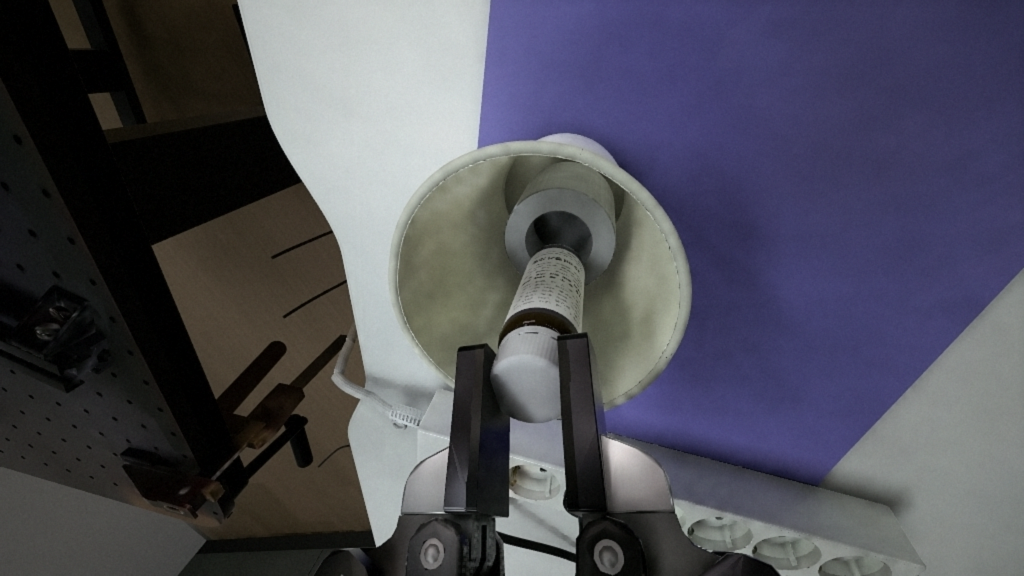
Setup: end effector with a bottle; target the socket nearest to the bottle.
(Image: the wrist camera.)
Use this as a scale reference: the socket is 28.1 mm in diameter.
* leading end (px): (556, 269)
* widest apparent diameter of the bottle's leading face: 56 px
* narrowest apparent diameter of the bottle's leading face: 51 px
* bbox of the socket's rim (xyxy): [525, 210, 592, 273]
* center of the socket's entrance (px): (558, 243)
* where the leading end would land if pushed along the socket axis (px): (557, 266)
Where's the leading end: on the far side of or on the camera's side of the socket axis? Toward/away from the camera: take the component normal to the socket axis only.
far side
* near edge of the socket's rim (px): (565, 211)
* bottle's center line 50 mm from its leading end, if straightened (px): (539, 342)
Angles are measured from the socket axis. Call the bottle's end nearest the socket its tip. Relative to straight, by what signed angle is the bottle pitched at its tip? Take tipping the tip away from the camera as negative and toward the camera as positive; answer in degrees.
-5.4°
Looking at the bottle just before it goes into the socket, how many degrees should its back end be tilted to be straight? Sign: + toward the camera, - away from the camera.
-5.4°
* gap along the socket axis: 3.2 mm
